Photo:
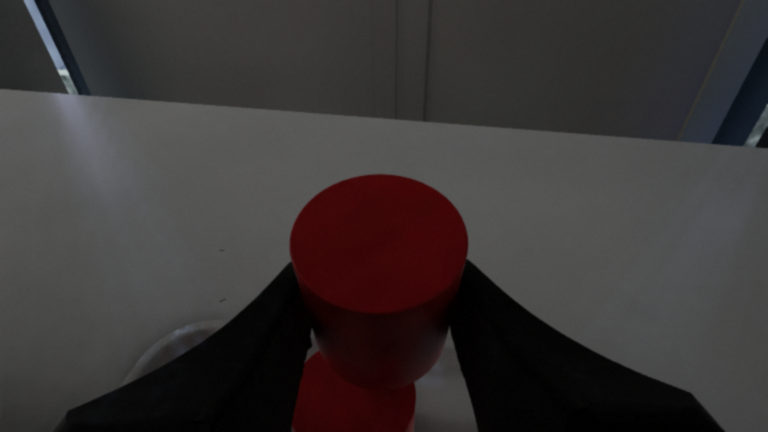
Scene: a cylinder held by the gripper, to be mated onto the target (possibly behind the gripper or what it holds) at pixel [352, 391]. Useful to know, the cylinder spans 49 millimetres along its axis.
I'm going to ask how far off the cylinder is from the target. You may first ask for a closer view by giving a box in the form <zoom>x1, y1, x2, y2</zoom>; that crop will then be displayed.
<zoom>190, 22, 600, 432</zoom>
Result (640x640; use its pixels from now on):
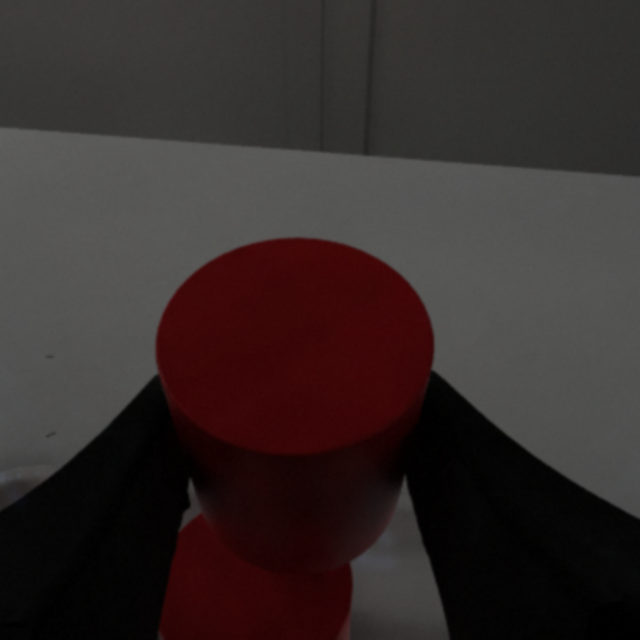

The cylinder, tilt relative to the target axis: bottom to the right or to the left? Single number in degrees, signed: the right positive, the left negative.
1

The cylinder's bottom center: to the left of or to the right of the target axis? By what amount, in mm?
11.4 mm right

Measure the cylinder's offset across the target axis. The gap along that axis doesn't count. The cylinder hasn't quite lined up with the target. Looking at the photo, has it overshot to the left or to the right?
It has overshot to the right.

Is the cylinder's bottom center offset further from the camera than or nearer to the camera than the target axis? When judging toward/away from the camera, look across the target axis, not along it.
further

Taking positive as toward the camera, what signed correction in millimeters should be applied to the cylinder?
+10.9 mm

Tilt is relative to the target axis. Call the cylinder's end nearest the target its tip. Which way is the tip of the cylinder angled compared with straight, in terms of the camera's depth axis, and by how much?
Away from the camera, 12°

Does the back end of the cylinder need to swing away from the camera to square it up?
Yes
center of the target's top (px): (253, 577)
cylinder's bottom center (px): (298, 470)
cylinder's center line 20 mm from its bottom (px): (297, 423)
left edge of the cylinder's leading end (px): (196, 478)
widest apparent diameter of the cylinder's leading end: 205 px
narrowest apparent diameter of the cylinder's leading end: 189 px
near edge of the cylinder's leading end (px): (308, 575)
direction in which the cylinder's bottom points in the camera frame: [0.01, 0.67, 0.74]
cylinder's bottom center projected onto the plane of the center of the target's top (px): (299, 530)
